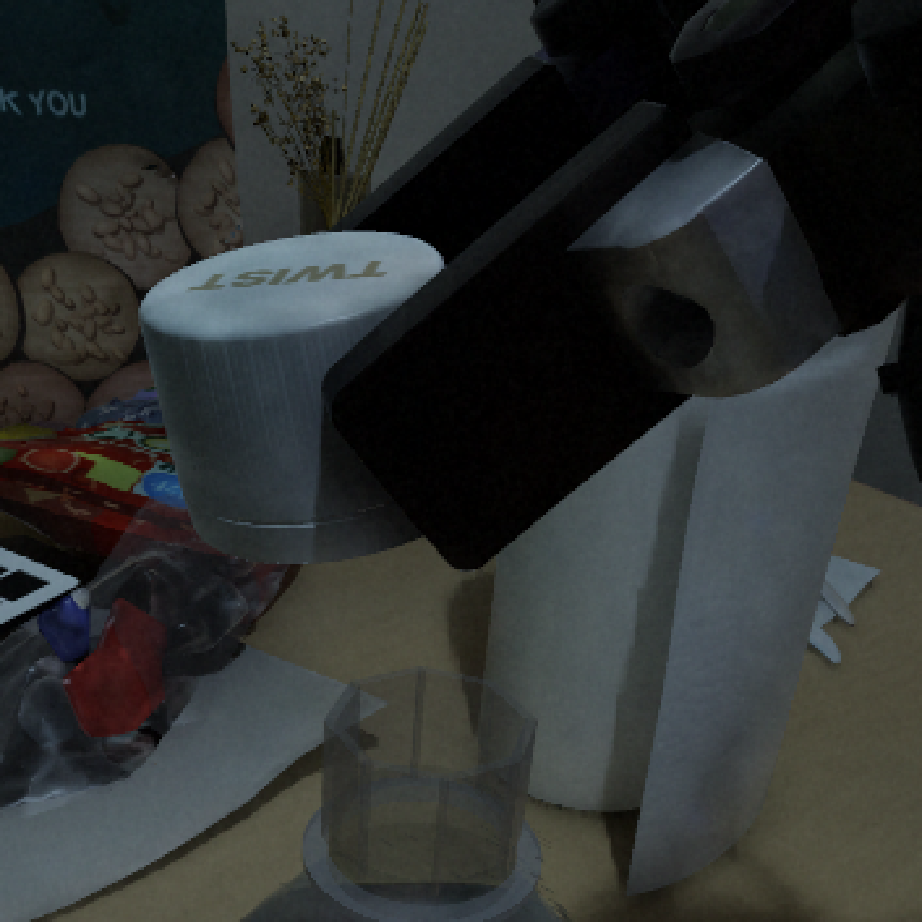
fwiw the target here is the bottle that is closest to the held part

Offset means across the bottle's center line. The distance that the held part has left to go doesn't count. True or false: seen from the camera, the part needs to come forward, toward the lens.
False
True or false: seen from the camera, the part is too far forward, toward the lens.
True
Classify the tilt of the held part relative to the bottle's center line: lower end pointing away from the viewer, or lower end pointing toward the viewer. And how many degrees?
away, 3.5°
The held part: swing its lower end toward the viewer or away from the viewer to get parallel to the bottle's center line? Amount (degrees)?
toward, 3.5°
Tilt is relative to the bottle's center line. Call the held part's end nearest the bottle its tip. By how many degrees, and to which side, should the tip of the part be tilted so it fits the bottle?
13.5° to the left
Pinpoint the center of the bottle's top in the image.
(432,720)
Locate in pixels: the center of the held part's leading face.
(341,487)
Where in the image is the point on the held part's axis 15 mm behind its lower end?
(309,346)
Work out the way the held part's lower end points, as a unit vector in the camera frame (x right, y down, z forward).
[0.11, 0.77, 0.62]
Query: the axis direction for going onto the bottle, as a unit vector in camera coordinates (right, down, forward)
[-0.12, 0.82, 0.56]
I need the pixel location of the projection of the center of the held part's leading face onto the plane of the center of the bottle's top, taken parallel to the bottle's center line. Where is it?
(334,743)
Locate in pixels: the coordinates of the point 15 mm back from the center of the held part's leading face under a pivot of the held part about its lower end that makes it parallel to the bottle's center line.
(346,342)
